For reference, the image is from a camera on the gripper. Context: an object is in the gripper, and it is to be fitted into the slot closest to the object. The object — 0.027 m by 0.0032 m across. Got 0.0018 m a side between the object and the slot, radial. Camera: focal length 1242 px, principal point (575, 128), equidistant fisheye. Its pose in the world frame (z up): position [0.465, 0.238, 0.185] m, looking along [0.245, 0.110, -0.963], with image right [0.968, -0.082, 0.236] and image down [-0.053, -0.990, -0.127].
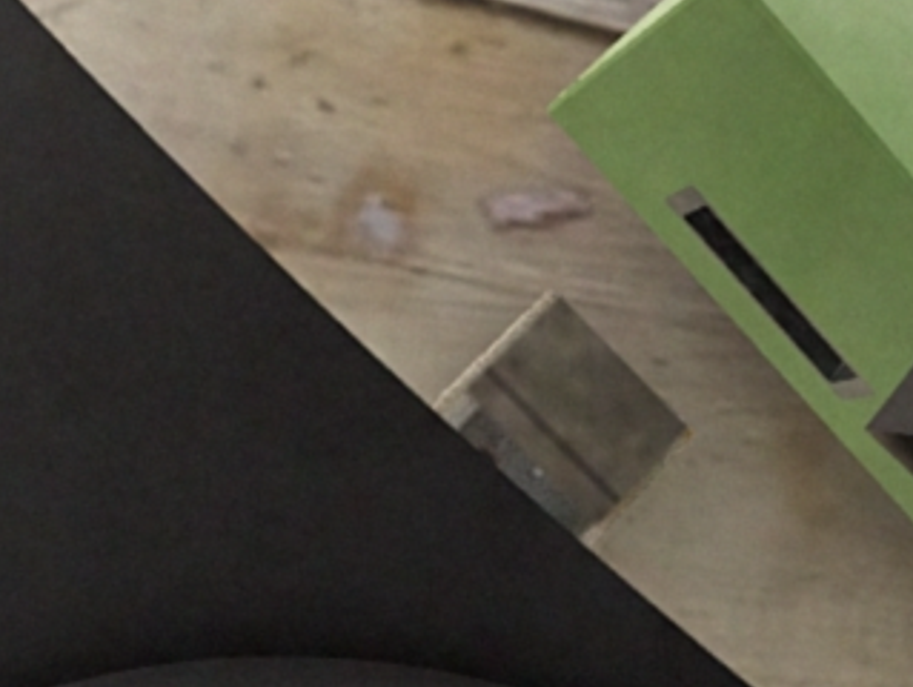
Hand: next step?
Tilt the object's tail end 4 degrees nearer to the camera, pivoting on its leading end. Roll it 6 degrees clockwise, as seen from its tail end. Shift the object 9.0 mm to the right and 10.7 mm nearer to the camera. Then guide it straight in.

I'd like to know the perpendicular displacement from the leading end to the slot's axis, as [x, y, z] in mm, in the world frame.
[5.8, -2.7, 12.5]

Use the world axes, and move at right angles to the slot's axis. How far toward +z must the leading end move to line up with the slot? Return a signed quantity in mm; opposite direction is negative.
12.5

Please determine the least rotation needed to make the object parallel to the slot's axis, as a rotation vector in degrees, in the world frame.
[-3, 3, 0]

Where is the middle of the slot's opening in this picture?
(770, 297)

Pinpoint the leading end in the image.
(622, 361)

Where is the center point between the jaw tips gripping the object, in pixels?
(304, 678)

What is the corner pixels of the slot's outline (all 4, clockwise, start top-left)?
(681, 215), (706, 204), (859, 378), (830, 383)

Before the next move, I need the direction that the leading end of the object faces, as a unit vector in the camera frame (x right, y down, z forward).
[0.67, -0.62, 0.40]

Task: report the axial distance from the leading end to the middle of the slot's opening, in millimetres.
15.9 mm

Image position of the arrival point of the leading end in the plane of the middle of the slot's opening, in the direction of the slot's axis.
(694, 281)

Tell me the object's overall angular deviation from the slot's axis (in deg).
4 degrees
